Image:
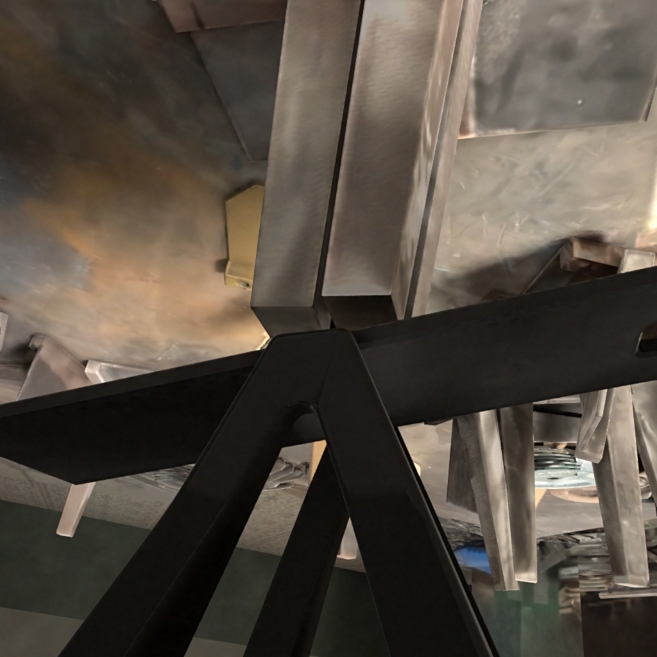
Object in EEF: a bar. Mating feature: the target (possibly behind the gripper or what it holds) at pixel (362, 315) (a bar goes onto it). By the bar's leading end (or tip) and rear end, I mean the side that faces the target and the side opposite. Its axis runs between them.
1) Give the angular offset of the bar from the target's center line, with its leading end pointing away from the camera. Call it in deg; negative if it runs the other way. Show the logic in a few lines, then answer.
If it were straight, the bar would be seen about 67° from end-on
It's seen about 65° from end-on
Its rear end leans 67 - 65 = 2° closer to the camera, so its leading end points farther from the camera
So: +2
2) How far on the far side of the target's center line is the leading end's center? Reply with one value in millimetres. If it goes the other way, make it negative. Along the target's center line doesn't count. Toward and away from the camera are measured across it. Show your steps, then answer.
Leading end at (332, 383), target at (362, 315)
Gap along the axis ≈ 20.1 mm
Pushed straight on, it lands at (345, 303)
Its miss has a component of 9.4 px closer to the camera
Scale that way ≈ 2.22 px/mm
Offset = 9.4 / 2.22 = 4.2 mm
So: -4.2
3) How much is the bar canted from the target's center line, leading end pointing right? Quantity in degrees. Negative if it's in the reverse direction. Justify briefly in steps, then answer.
Leading end at (332, 383)
10 mm back along its center line: (337, 428)
If it were straight, that would be at (326, 428)
The difference has a component of 11.1 px right
At about 4.93 px/mm, that's 11.1 / 4.93 = 2.3 mm
Its rear end leans asin(2.3 / 10) = 13° that way, so its leading end points left
So: -13
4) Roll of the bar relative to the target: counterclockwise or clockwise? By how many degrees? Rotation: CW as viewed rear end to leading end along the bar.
Counterclockwise, 1 degree
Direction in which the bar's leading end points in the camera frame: [-0.09, -0.85, 0.51]
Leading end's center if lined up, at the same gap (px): (352, 393)
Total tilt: 13 degrees
